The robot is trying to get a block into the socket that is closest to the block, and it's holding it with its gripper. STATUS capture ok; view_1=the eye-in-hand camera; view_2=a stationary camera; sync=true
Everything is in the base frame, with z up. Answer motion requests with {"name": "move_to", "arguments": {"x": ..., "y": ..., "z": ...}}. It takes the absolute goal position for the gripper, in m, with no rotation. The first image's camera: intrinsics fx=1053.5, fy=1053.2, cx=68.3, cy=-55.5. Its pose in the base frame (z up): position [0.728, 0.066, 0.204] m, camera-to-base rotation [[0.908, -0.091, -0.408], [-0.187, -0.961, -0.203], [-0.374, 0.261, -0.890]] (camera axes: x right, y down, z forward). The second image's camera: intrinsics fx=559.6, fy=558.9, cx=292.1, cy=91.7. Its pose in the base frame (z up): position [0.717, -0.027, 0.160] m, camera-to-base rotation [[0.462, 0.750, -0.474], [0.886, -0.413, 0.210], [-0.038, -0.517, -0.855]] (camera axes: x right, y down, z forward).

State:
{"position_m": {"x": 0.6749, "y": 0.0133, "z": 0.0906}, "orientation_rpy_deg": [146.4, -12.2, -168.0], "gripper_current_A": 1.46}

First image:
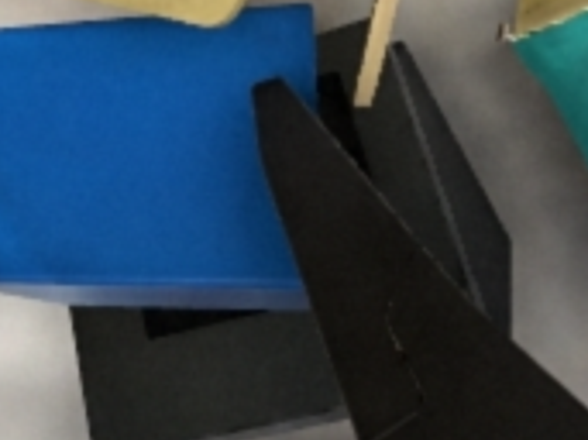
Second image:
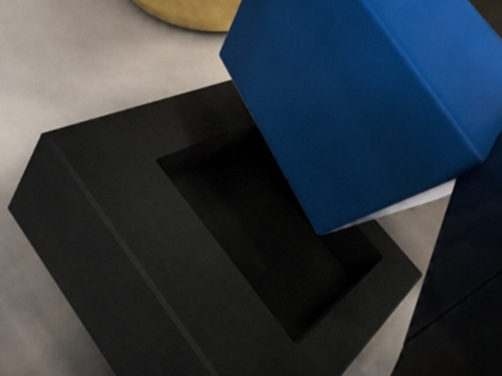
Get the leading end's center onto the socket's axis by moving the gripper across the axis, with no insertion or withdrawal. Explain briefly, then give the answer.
Now at {"x": 0.6749, "y": 0.0133, "z": 0.0906}
Move by {"x": 0.0022, "y": 0.0020, "z": -0.0016}
x: 0.6749 + 0.0022 = 0.6771
y: 0.0133 + 0.0020 = 0.0153
z: 0.0906 - 0.0016 = 0.0890
Answer: {"name": "move_to", "arguments": {"x": 0.6771, "y": 0.0153, "z": 0.0890}}
